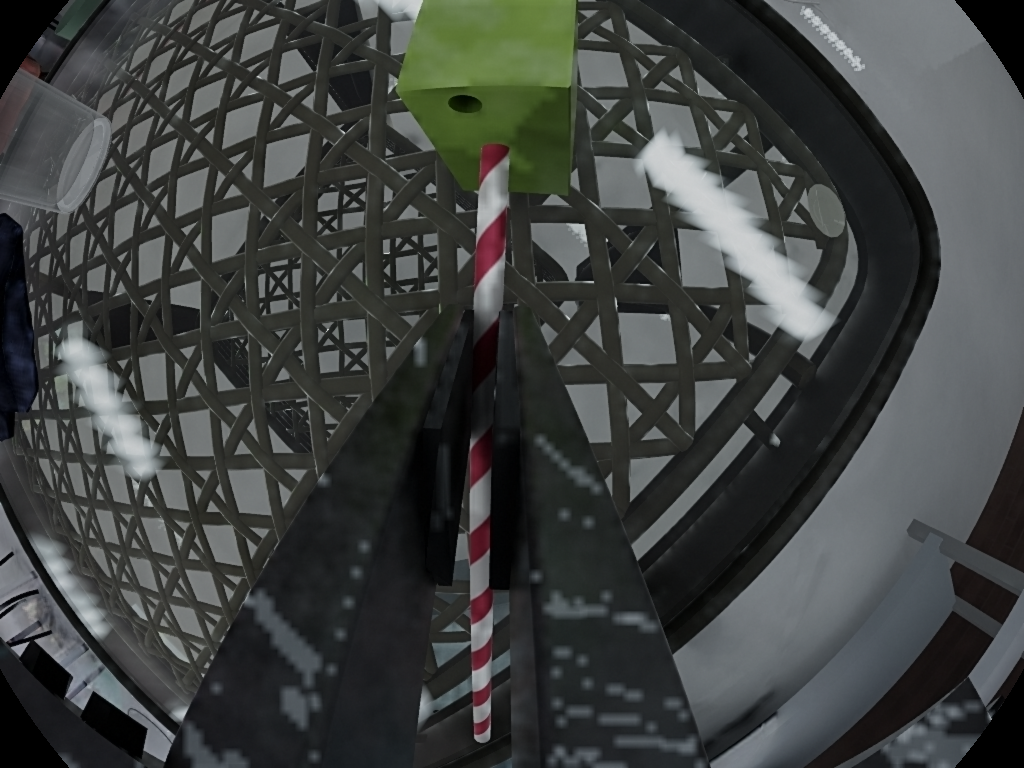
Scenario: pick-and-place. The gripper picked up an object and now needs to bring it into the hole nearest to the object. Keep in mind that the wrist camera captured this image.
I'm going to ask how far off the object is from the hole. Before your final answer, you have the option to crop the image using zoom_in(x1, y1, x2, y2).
zoom_in(390, 70, 580, 260)
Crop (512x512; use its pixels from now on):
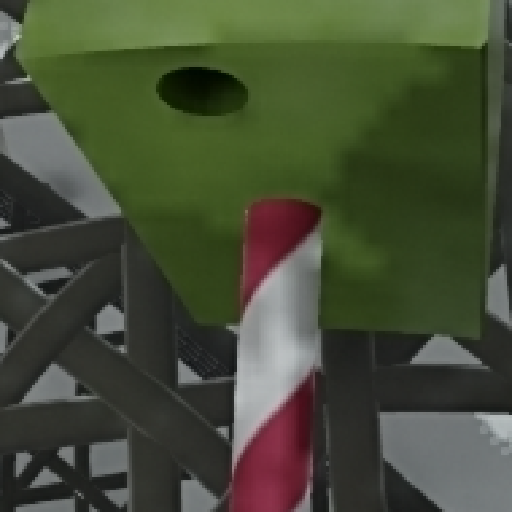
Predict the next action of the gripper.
Tilt the object's back end 4 degrees left and 5 degrees to the near side, pivoting on its leading end. Move the object 8 mm left and 8 mm to the near side. Then push it straight in.
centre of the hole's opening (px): (202, 92)
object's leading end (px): (284, 212)
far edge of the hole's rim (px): (200, 115)
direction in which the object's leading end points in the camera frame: [0.04, -0.98, -0.19]
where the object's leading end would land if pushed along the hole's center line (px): (293, 149)
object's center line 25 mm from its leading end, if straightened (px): (249, 482)
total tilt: 7 degrees
